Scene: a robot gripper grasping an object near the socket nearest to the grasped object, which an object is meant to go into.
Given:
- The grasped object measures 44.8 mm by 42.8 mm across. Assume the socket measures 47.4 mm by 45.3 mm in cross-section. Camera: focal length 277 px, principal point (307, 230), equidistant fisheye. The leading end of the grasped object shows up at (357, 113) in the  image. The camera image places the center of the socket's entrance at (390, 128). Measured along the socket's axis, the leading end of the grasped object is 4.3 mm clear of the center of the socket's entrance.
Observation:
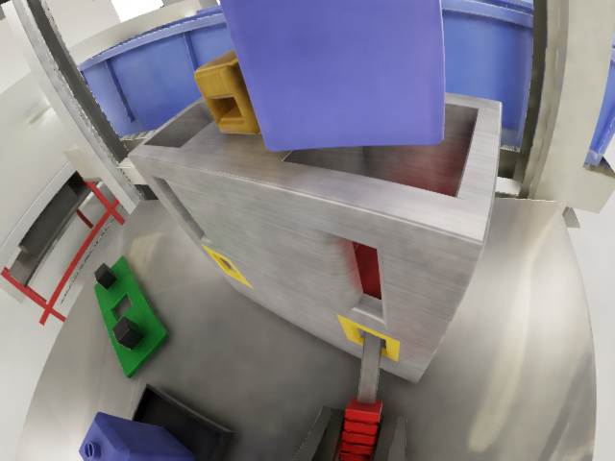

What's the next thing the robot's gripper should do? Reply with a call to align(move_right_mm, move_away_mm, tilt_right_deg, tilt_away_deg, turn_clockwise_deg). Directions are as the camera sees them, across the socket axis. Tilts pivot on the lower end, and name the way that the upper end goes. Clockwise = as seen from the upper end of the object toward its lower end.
align(9.0, -3.5, -3, -5, 21)
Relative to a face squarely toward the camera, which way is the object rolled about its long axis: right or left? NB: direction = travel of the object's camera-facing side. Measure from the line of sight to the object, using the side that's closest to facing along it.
Left
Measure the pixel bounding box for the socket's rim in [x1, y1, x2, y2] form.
[282, 94, 478, 196]
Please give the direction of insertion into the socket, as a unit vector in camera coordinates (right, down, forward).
[0.26, 0.64, 0.72]
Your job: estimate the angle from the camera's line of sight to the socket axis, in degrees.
61°
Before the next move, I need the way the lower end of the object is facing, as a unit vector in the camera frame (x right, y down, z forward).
[0.21, 0.70, 0.68]
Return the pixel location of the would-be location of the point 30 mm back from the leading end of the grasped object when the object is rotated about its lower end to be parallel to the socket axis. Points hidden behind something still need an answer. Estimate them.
(334, 14)
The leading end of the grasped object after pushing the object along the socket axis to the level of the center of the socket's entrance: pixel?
(359, 125)
